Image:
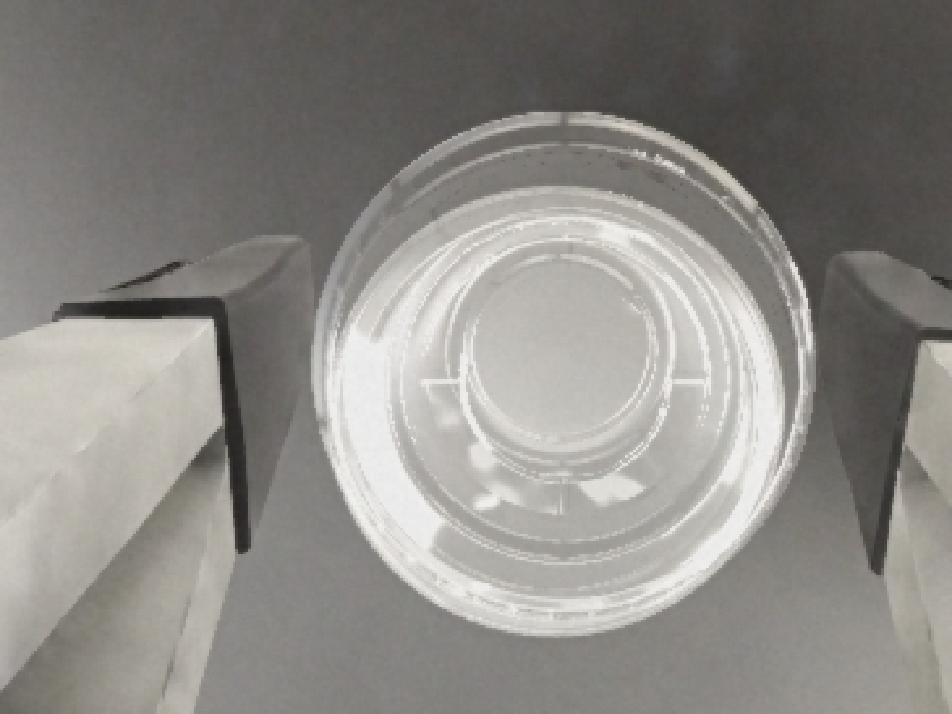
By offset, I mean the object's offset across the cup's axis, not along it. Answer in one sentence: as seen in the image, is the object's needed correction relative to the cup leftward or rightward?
Its needed correction is leftward.
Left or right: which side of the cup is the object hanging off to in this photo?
right
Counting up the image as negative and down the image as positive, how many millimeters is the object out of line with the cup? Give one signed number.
-5.2 mm
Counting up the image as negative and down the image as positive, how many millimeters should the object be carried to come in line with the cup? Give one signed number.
+5.2 mm
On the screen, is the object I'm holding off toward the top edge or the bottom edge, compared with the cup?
top
